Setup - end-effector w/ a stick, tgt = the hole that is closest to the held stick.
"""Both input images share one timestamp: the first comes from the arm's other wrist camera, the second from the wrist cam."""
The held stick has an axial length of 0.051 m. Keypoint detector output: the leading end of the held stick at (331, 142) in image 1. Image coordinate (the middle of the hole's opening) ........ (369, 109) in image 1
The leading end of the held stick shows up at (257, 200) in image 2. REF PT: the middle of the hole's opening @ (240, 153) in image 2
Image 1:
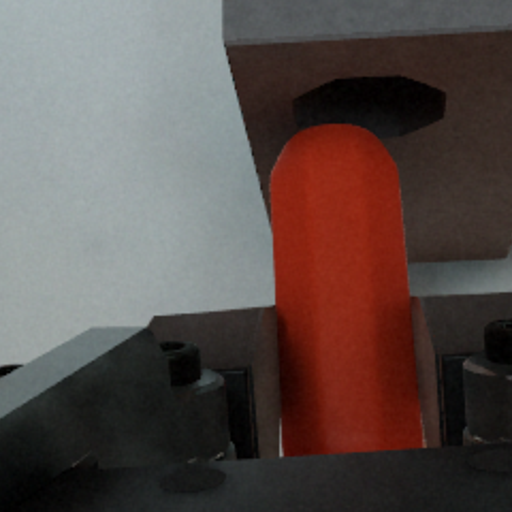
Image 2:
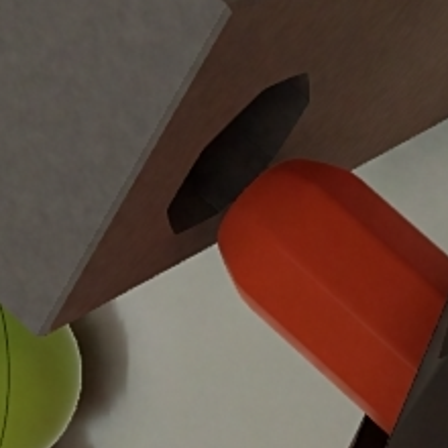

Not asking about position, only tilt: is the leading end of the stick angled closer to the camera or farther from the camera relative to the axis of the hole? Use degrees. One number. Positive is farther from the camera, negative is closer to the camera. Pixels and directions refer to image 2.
4

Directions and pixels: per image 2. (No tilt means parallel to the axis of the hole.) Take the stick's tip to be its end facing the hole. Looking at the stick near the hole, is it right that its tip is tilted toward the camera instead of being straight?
No

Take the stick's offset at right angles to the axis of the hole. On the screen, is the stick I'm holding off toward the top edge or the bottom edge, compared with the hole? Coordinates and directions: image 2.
bottom

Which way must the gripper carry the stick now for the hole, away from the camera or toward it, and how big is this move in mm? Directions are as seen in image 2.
Toward the camera, 5.9 mm.

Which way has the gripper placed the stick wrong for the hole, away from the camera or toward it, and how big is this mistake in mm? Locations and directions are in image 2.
Away from the camera, 5.9 mm.
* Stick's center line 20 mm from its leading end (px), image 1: (341, 275)
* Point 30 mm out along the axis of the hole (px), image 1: (380, 319)
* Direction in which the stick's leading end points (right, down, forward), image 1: [-0.05, -0.89, 0.45]
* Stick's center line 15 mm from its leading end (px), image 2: (356, 289)
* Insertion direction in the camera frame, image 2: [-0.76, -0.65, 0.11]
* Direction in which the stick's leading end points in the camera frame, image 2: [-0.75, -0.64, 0.17]
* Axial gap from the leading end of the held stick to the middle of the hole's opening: 3.2 mm
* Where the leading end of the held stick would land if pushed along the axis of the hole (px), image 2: (235, 182)
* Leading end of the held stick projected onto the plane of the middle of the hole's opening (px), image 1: (330, 121)

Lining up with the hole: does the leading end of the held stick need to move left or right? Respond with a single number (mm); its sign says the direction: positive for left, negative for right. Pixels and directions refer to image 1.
-5.4

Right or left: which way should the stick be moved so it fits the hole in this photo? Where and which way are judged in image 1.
right
